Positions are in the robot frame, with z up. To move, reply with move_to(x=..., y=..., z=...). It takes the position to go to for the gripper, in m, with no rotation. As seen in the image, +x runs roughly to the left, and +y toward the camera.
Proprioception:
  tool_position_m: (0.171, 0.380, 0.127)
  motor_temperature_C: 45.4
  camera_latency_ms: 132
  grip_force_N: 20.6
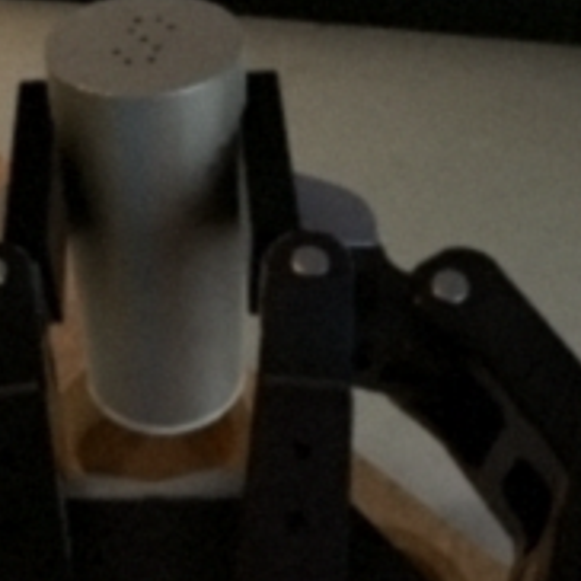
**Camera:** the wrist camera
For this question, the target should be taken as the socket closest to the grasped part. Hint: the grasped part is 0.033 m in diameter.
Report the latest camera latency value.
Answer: 132 ms

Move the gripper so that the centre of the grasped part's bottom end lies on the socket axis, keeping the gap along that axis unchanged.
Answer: move_to(x=0.171, y=0.378, z=0.127)
